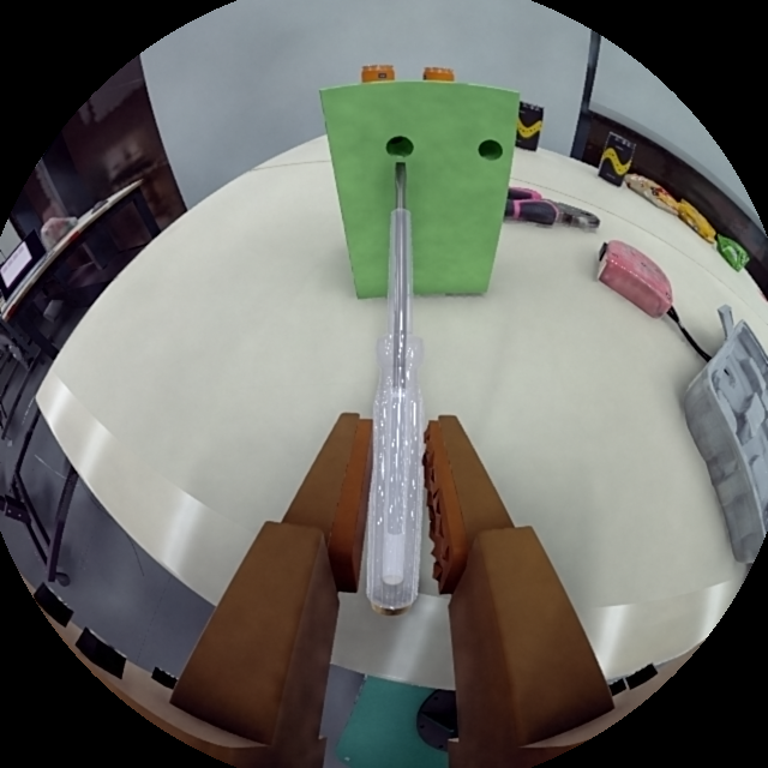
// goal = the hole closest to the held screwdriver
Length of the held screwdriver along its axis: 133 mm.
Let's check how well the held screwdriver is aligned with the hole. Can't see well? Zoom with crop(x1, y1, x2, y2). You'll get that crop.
crop(350, 120, 470, 240)
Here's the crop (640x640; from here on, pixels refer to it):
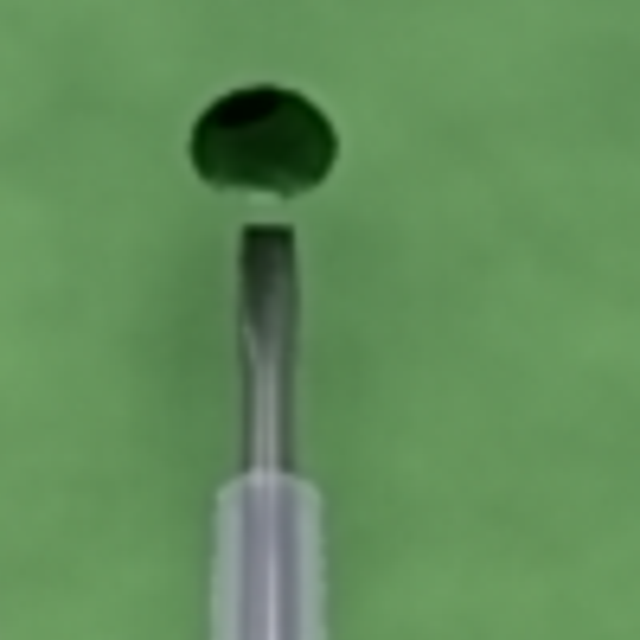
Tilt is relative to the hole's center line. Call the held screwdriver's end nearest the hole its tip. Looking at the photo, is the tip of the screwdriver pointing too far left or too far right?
It's pointing too far right.
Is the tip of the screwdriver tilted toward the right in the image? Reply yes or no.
yes
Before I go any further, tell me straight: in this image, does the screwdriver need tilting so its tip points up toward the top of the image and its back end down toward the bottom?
No
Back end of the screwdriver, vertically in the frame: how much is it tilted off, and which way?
27°, down
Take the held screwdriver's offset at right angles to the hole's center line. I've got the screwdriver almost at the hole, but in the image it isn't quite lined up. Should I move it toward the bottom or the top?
top
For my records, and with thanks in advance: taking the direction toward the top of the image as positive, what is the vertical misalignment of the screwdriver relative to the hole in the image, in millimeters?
-5.0 mm
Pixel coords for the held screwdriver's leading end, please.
[267, 226]
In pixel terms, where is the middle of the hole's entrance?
[263, 147]
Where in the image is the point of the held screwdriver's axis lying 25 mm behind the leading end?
[269, 528]
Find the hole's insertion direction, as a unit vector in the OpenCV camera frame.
[-0.04, -0.85, 0.52]
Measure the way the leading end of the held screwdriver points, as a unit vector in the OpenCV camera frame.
[0.02, -1.00, 0.07]
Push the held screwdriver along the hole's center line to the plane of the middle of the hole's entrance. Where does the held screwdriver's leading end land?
[265, 220]
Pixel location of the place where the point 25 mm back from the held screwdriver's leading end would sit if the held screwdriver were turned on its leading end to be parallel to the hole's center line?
[315, 346]
